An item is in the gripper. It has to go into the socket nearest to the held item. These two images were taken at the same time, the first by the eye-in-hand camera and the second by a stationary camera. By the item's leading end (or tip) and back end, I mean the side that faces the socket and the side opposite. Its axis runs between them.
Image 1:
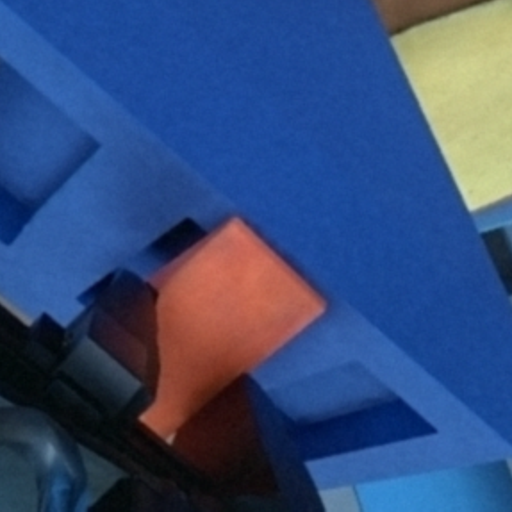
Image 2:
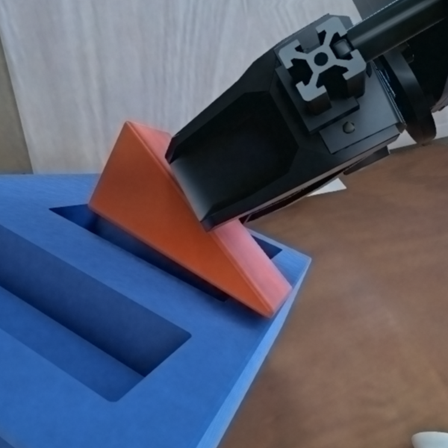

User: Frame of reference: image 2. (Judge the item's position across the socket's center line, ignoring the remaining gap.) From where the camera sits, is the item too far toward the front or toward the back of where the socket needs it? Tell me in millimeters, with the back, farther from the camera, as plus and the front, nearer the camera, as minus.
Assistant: -8.2 mm

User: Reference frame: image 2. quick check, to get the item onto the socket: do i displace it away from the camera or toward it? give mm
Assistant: away from the camera, 8.2 mm

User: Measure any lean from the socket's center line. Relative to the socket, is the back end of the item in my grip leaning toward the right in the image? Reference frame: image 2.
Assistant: Yes

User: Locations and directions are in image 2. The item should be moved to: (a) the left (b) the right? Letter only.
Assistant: a

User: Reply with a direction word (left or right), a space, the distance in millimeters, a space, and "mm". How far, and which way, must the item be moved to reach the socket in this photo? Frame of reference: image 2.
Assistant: left 11.0 mm
